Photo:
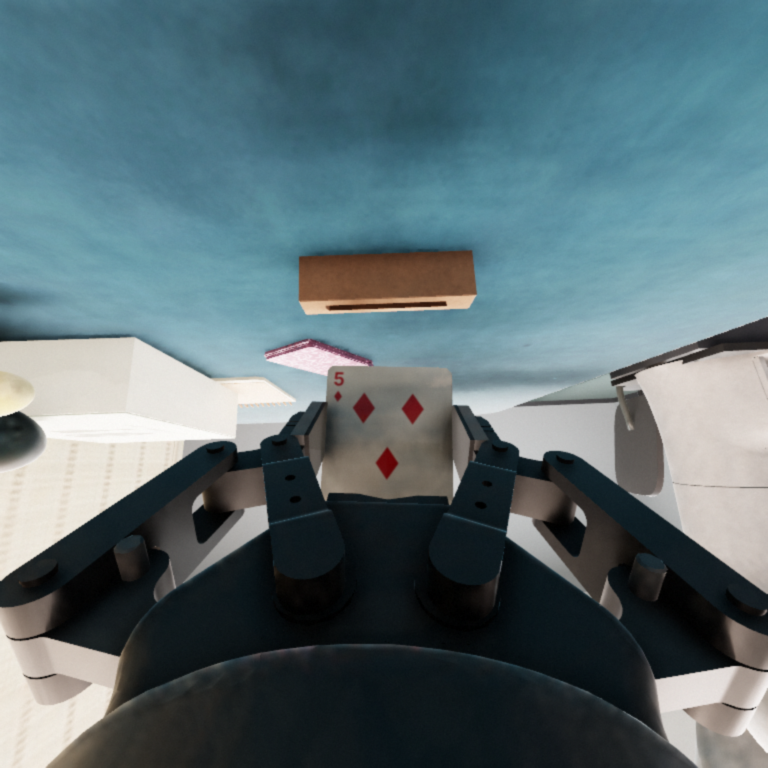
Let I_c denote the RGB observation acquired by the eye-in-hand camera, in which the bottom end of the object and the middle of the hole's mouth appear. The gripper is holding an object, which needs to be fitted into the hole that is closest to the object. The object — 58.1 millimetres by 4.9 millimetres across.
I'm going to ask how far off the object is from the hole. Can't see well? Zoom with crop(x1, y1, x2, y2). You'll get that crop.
crop(240, 270, 540, 570)
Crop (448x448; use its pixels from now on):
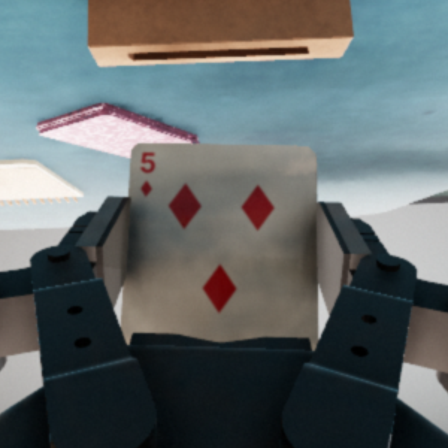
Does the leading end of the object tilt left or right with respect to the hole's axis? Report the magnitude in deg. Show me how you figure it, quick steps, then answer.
Leading end at (224, 145)
50 mm back along its center line: (220, 309)
If it were straight, that would be at (232, 309)
The difference has a component of 11.5 px left
At about 3.4 px/mm, that's 11.5 / 3.4 = 3.4 mm
Its rear end leans asin(3.4 / 50) = 4° that way, so its leading end points right
Answer: 4° right
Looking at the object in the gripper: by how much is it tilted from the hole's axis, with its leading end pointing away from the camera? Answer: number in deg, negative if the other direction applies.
-1
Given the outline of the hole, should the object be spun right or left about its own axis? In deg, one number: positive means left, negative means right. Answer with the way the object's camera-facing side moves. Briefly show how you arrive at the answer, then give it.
Across its leading end, its midline runs from (135, 143) to (313, 147)
Matched to the hole, that would run from (135, 142) to (313, 147)
So it's rolled about 1° left
Answer: -1
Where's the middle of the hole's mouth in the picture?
(219, 53)
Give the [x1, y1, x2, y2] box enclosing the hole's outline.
[126, 47, 308, 60]
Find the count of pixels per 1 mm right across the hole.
3.1
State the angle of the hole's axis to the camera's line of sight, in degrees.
65
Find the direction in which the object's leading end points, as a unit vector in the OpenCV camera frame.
[0.03, -0.98, 0.20]
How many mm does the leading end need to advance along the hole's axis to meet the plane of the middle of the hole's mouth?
30.2 mm
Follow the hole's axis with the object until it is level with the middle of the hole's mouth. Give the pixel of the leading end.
(220, 55)
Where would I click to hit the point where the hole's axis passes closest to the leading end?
(223, 143)
